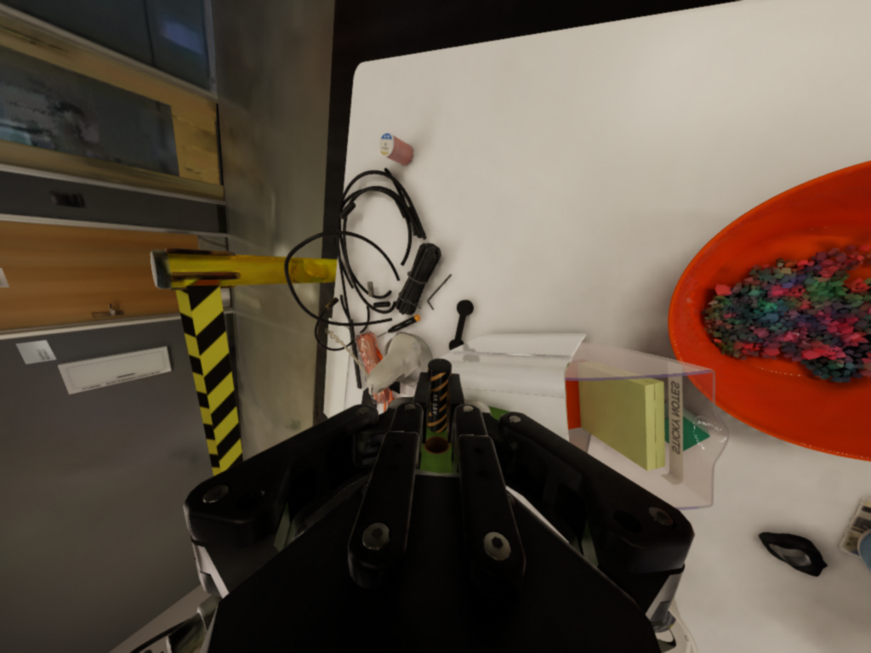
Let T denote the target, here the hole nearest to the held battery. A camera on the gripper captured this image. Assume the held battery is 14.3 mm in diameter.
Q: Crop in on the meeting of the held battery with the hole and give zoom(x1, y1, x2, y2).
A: zoom(360, 330, 490, 460)
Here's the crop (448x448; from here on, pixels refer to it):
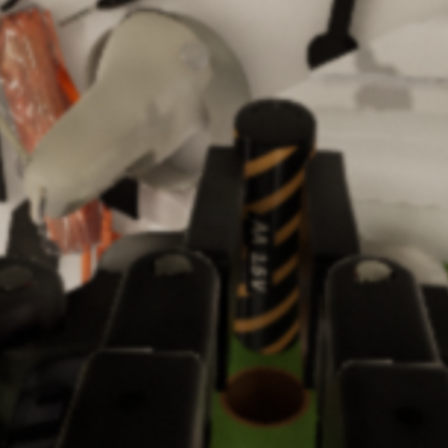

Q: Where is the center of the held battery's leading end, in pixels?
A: (267, 331)

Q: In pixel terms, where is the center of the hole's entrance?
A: (264, 395)

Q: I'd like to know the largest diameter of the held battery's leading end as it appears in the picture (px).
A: 69

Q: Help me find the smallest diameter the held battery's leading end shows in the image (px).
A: 55

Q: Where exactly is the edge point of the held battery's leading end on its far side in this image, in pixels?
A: (268, 304)

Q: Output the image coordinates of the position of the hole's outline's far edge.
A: (265, 369)

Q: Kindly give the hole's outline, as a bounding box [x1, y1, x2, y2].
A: [224, 369, 304, 424]

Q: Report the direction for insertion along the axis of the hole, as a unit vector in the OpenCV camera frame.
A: [-0.02, 0.97, 0.23]

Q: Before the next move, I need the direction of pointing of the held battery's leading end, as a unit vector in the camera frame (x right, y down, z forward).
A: [-0.02, 0.90, 0.44]

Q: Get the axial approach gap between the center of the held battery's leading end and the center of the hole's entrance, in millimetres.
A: 11

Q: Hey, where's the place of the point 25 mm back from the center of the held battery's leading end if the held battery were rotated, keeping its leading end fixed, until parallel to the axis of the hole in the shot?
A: (271, 214)

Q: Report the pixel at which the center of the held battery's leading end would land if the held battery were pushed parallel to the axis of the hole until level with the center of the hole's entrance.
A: (266, 381)

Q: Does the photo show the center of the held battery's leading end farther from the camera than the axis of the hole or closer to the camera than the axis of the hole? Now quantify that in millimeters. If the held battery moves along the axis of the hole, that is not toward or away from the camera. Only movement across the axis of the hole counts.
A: 4 mm farther

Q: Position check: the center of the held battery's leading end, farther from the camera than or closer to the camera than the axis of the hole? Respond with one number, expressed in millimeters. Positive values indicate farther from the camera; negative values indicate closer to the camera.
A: 4

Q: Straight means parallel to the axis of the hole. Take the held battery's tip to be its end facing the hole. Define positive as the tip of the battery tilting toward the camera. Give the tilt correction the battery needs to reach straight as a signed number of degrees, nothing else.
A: 12.8

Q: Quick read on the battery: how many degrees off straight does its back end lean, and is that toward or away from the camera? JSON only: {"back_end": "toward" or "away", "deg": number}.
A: {"back_end": "toward", "deg": 12.8}
